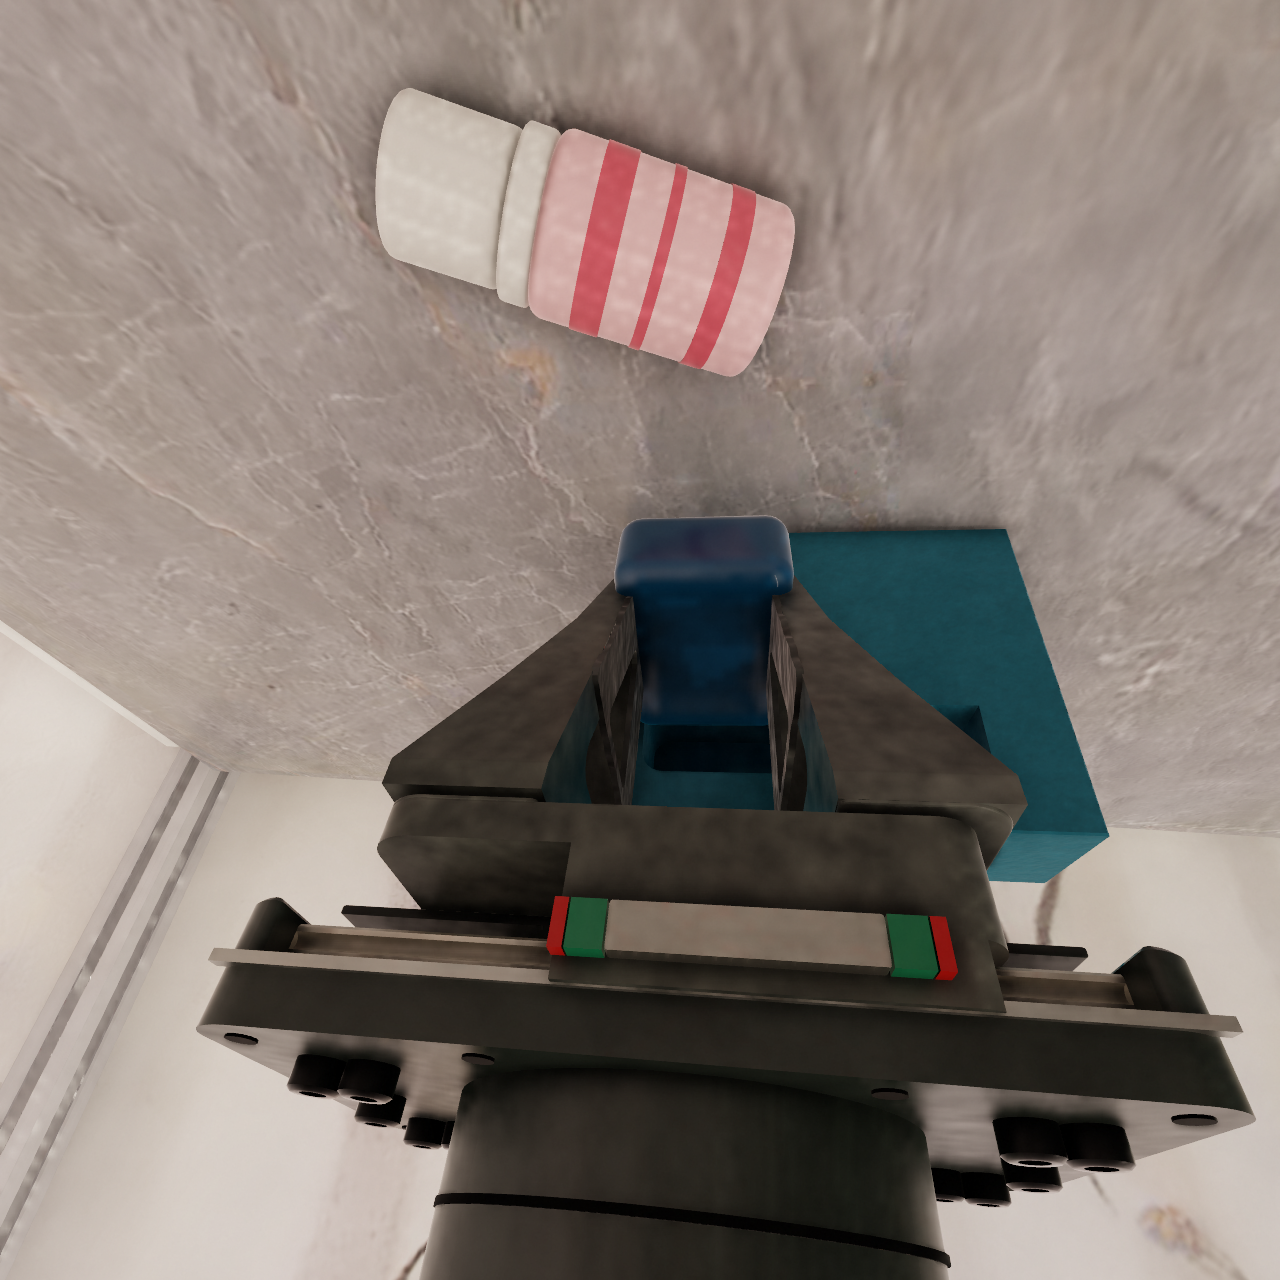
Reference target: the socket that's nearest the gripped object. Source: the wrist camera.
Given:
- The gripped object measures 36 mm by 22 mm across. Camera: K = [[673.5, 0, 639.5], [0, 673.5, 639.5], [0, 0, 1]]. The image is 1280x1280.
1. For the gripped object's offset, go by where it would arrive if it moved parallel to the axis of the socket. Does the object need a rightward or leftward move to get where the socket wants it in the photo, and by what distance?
Rightward, 2.3 mm
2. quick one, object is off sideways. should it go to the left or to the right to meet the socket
to the right
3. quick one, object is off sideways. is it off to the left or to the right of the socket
to the left
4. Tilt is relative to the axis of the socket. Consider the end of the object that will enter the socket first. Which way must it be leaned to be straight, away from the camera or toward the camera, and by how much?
Away from the camera, 11°
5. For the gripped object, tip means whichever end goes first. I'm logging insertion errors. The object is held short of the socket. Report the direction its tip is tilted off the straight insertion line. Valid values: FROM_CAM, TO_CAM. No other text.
TO_CAM
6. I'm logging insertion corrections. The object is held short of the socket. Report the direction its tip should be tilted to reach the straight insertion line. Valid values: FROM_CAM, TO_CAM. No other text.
FROM_CAM
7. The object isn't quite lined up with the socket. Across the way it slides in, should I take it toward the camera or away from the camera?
toward
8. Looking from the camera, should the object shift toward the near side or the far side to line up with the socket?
Near side
